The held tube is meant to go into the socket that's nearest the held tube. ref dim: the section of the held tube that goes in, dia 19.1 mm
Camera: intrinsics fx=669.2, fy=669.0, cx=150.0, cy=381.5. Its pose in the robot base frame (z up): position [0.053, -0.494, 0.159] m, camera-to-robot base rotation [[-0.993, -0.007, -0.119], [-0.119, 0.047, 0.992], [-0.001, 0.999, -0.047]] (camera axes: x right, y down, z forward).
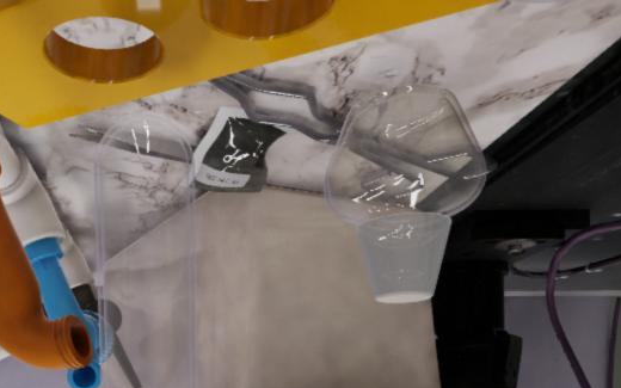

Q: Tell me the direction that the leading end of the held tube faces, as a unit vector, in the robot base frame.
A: [0.05, -0.18, -0.98]

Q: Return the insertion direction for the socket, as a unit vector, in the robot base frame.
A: [0.00, 0.00, -1.00]

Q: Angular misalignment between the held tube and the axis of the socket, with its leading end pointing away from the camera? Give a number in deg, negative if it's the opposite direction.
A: -10.5

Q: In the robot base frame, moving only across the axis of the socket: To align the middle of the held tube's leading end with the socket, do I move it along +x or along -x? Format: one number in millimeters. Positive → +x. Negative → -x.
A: +7.8

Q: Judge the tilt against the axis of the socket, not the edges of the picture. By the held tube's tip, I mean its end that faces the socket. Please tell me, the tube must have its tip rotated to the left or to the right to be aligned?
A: To the right.

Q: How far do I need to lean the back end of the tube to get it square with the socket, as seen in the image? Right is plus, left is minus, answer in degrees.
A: -1.8°

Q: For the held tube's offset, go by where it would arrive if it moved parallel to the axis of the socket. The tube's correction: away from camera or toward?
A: Toward the camera.

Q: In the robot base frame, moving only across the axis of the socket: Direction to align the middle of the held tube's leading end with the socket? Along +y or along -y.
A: -y
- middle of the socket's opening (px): [103, 53]
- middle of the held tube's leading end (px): [143, 115]
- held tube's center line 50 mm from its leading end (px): [149, 373]
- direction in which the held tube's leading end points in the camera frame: [-0.02, -0.99, -0.14]
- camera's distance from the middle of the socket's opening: 13.9 cm
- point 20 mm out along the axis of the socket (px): [103, 158]
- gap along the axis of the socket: 9.6 mm
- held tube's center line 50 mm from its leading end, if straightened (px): [142, 375]
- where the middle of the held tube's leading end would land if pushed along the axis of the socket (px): [143, 66]
